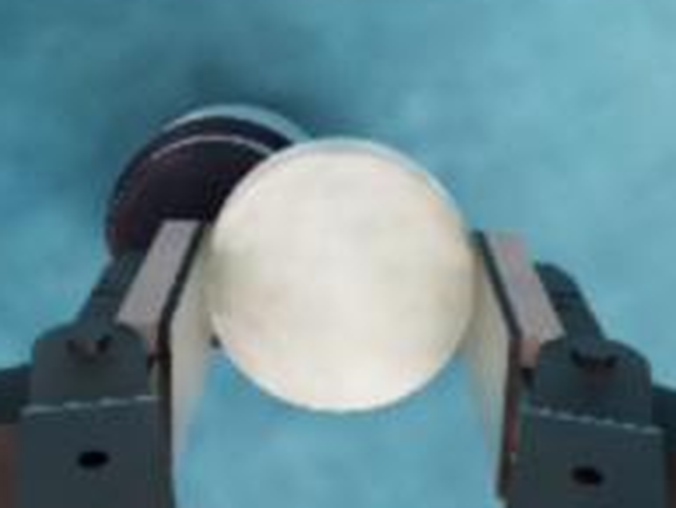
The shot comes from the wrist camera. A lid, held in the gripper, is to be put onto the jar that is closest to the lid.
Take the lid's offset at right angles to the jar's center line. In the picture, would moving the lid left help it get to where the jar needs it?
Yes
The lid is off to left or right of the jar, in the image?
Right
